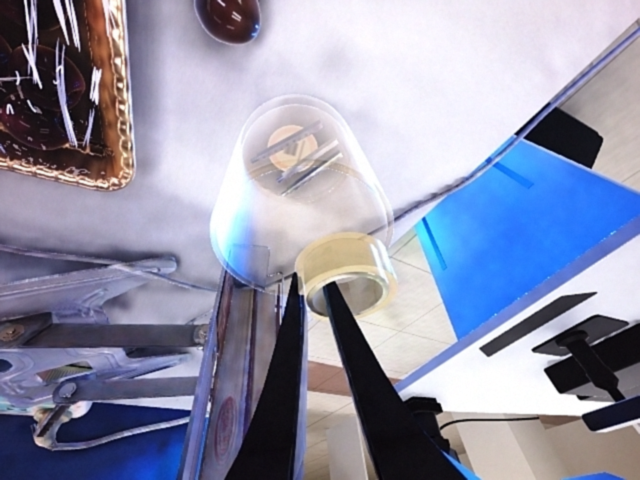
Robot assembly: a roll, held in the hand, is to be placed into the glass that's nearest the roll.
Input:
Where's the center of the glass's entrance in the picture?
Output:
(304, 242)

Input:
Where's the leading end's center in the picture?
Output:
(340, 264)

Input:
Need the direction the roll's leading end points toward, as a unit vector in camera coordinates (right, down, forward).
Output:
[-0.12, -0.72, 0.69]

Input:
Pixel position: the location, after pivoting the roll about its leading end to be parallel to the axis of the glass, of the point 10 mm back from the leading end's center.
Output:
(344, 282)

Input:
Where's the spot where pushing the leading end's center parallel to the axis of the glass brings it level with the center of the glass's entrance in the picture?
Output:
(338, 253)

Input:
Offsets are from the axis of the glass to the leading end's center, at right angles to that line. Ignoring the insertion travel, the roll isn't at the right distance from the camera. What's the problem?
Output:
It's too far from the camera.

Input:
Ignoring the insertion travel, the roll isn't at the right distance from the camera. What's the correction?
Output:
Bring it closer to the camera.

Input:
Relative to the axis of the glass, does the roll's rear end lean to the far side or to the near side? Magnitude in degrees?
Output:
3 degrees to the far side

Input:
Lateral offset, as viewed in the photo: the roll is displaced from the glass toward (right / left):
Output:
Right

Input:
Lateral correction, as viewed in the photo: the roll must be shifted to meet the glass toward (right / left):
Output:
Left

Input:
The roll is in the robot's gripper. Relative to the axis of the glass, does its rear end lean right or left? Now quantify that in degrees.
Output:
1 degree right
